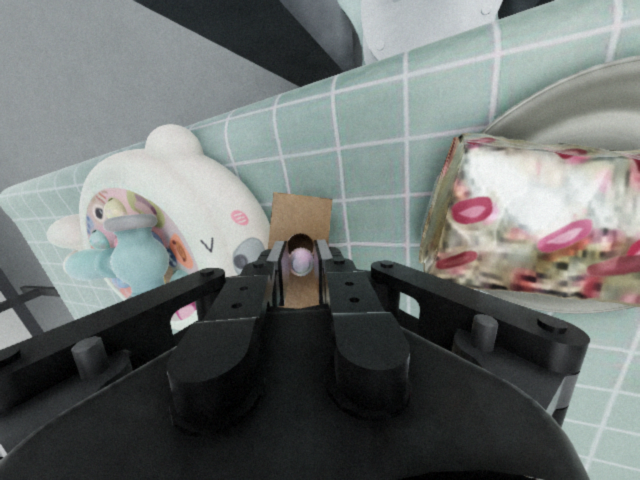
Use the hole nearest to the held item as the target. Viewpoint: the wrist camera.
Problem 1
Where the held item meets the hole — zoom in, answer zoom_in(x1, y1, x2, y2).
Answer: zoom_in(260, 200, 370, 310)
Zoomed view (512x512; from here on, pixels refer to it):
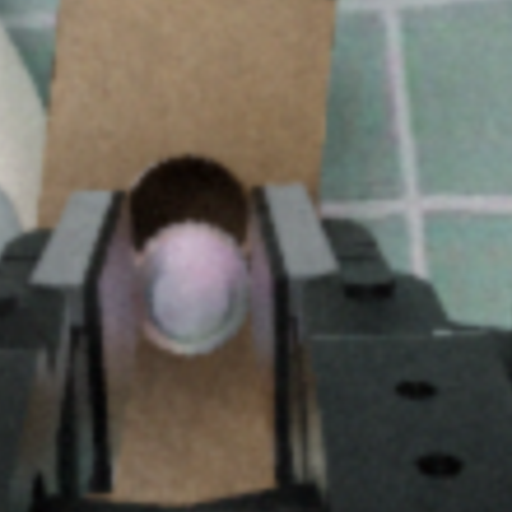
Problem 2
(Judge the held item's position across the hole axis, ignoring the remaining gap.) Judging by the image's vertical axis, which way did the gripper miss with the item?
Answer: Down
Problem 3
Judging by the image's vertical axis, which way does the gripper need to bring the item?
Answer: Up
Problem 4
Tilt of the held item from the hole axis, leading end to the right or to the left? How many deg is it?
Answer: 0 degrees
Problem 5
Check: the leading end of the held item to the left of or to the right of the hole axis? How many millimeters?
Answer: Right, 0.5 mm
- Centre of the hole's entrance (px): x=188, y=222
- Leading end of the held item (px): x=191, y=279
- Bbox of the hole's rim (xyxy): [119, 154, 255, 290]
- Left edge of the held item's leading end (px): x=131, y=279
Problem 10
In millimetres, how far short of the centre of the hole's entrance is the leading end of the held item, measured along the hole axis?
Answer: Unclear when looking along the axis: probably 0 to 5 mm. A side view would help.
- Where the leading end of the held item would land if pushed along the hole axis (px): x=191, y=278
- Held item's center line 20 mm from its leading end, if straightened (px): x=192, y=297
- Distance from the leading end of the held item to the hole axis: 7.8 mm
